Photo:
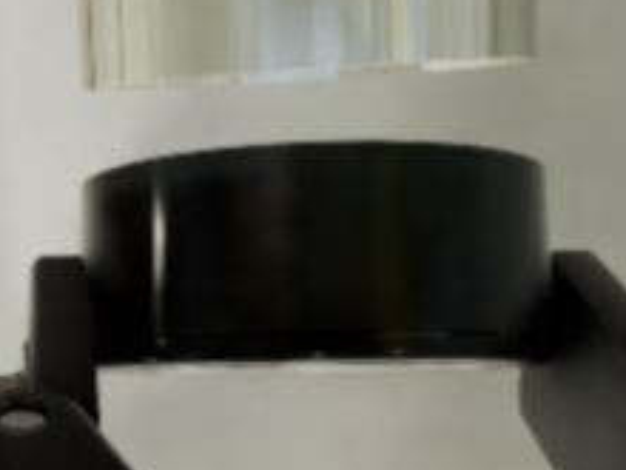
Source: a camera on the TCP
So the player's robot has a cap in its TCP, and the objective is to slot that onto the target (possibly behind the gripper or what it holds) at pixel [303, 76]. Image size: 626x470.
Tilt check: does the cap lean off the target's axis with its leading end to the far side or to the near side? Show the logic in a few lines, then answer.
If it were straight, the cap would be seen about 93° from end-on
It's seen about 81° from end-on
Its back end leans 93 - 81 = 12° to the near side, so its leading end points to the far side
Answer: Far side
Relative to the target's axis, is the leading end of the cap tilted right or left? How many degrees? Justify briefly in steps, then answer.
Leading end at (305, 184)
20 mm back along its center line: (309, 351)
If it were straight, that would be at (310, 349)
The difference has a component of 1.8 px left
At about 8.52 px/mm, that's 1.8 / 8.52 = 0.2 mm
Its back end leans asin(0.2 / 20) = 1° that way, so its leading end points right
Answer: 1° right
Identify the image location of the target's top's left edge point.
(94, 90)
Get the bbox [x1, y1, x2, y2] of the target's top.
[95, 59, 527, 90]
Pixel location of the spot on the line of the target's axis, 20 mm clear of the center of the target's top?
(309, 249)
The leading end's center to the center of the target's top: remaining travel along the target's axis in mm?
12.6 mm
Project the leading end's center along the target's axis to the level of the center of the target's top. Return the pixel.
(301, 77)
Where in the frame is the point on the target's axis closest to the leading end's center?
(307, 186)
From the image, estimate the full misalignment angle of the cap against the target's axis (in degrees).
12
